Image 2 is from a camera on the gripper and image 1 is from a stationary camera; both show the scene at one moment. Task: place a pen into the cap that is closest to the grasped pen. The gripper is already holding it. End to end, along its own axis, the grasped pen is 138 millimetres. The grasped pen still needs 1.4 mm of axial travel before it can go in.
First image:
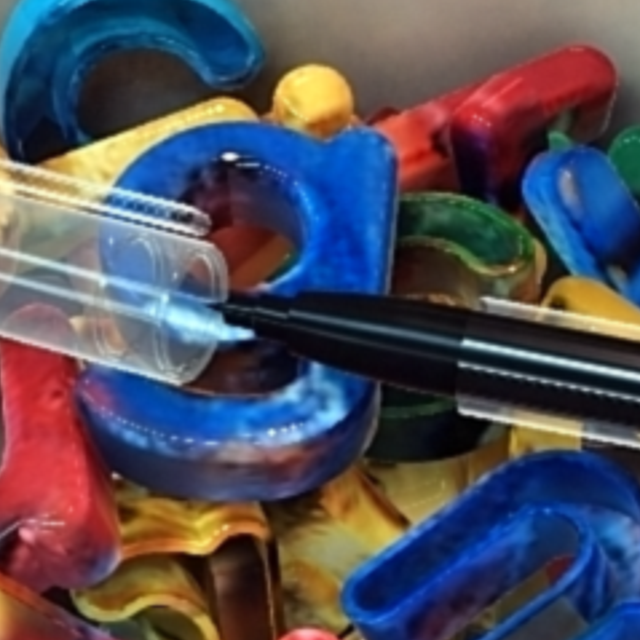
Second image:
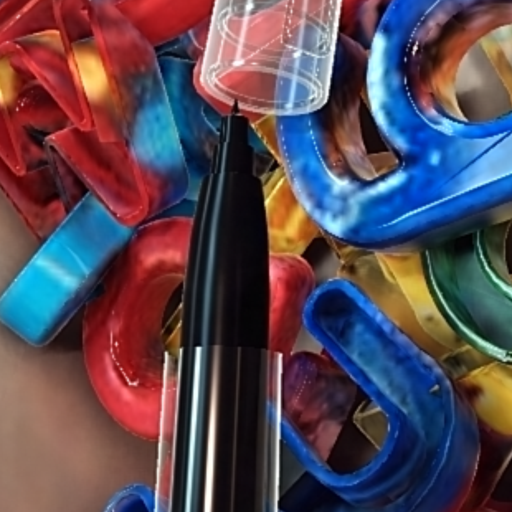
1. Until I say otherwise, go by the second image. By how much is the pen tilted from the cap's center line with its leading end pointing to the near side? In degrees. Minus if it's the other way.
-2

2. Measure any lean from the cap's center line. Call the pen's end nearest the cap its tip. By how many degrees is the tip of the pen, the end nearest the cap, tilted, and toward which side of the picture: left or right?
7° to the left

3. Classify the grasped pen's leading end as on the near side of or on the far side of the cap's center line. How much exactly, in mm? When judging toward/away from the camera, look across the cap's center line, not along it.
Near side, 1.5 mm

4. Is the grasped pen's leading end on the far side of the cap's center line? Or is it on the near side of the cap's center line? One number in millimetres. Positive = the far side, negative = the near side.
-1.5
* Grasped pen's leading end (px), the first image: (201, 303)
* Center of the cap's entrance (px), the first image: (196, 314)
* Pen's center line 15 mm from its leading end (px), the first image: (406, 342)
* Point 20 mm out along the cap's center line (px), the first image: (454, 382)
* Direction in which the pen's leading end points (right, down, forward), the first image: [-0.97, -0.20, 0.13]
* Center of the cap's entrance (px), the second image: (263, 91)
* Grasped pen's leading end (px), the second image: (236, 96)
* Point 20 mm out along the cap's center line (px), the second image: (221, 343)
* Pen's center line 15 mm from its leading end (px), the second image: (227, 287)
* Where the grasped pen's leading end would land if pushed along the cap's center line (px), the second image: (238, 80)
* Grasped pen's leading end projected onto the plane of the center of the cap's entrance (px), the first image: (184, 299)

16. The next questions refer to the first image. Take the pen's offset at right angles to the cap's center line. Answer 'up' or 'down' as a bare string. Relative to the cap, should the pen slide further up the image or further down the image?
down

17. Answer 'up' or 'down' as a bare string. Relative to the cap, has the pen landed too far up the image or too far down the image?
up
